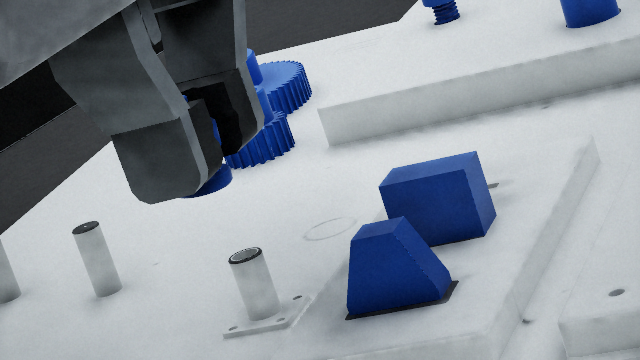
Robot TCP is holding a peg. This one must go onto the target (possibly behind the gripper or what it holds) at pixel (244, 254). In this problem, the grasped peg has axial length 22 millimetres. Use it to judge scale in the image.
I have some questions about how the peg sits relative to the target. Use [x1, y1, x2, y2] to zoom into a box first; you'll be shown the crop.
[130, 150, 290, 310]
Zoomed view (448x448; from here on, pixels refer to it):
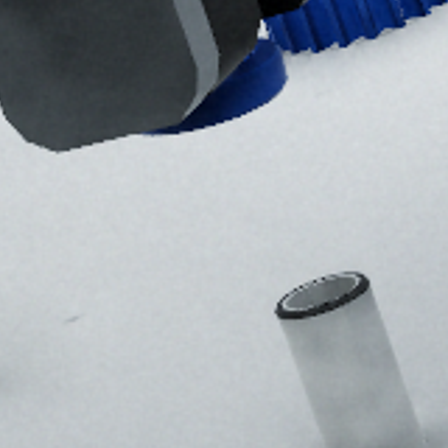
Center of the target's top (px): (320, 292)
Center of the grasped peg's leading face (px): (204, 104)
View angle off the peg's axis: 74.2 degrees
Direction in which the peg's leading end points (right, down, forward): [0.24, 0.93, 0.28]
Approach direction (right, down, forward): [0.31, 0.91, 0.27]
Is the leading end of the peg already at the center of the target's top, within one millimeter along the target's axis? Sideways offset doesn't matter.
No
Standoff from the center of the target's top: 18.4 mm
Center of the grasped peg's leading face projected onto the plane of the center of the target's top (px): (276, 304)
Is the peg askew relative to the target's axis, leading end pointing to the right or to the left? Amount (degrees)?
Left, 4.2 degrees
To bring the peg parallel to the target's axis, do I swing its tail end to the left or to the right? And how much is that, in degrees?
Left, 4.2 degrees
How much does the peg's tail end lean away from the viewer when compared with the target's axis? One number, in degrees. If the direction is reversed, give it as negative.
-1.3
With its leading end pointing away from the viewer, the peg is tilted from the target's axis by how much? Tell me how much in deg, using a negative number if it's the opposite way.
1.3
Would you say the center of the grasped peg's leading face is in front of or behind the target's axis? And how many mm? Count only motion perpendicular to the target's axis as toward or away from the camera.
Behind, 1.1 mm
